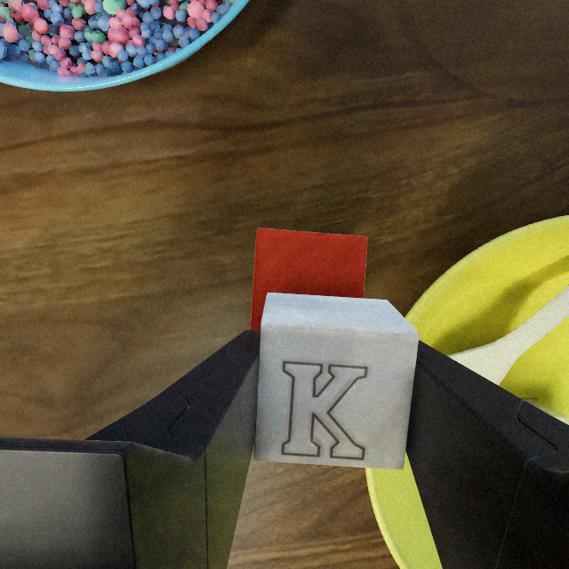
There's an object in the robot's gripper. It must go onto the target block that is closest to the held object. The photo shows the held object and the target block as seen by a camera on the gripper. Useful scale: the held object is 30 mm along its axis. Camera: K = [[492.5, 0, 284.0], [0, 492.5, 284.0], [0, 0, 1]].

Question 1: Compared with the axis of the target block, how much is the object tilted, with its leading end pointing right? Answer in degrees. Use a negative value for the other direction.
-1

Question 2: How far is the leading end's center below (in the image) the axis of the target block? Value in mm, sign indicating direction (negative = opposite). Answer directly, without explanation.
16

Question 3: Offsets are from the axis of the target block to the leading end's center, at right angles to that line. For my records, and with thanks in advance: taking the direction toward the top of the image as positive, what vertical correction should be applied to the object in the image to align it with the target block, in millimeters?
+16 mm

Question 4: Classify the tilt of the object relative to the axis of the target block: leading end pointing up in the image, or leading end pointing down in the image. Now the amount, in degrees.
up, 8°

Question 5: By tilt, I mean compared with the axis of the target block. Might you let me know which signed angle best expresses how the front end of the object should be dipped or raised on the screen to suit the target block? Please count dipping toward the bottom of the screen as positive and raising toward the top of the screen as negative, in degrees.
+8°

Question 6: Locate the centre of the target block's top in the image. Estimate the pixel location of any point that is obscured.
(308, 288)

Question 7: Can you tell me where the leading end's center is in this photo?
(323, 350)

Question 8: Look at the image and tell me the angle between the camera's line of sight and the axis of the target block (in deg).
3°

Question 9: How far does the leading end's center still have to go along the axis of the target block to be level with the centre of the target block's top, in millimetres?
Can't tell exactly when looking along the axis: roughly 0 to 11 mm. A look from the side would settle it.

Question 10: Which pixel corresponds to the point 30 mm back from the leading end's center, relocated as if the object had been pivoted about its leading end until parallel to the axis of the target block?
(332, 378)

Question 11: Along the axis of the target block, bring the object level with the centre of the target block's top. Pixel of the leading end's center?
(322, 347)
